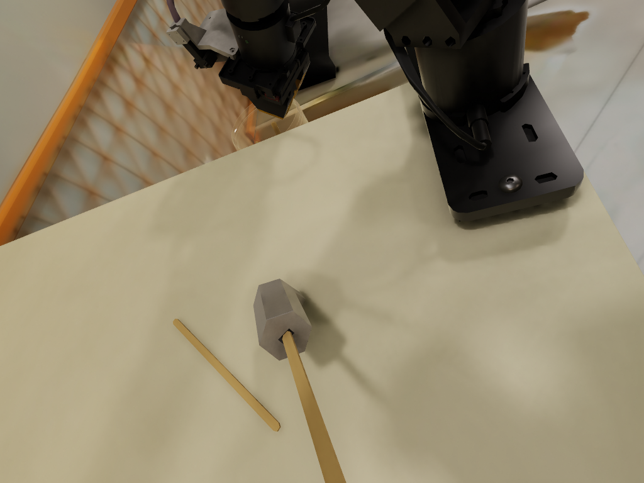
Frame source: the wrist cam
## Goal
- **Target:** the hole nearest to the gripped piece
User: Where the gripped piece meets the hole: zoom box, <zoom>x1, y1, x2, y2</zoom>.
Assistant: <zoom>240, 290, 340, 390</zoom>
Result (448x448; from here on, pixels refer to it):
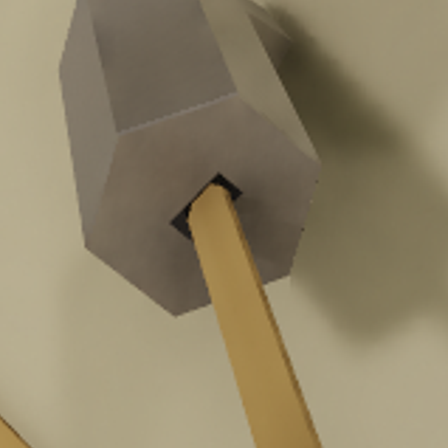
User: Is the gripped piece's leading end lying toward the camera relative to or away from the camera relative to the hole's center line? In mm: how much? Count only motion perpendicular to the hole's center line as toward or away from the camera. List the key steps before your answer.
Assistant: Leading end at (205, 197), hole at (206, 207)
Gap along the axis ≈ 1.4 mm
Pushed straight in, it lands at (203, 191)
Its miss has a component of 16.4 px toward the camera
Scale that way ≈ 7.55 px/mm
Offset = 16.4 / 7.55 = 2.2 mm
So: toward, 2.2 mm
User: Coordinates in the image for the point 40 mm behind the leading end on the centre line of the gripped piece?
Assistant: (273, 401)
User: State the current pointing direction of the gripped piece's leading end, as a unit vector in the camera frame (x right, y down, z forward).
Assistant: [-0.26, -0.20, 0.94]
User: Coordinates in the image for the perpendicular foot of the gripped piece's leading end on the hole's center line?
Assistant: (208, 213)
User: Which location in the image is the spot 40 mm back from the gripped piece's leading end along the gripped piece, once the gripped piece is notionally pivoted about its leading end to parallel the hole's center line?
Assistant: (271, 404)
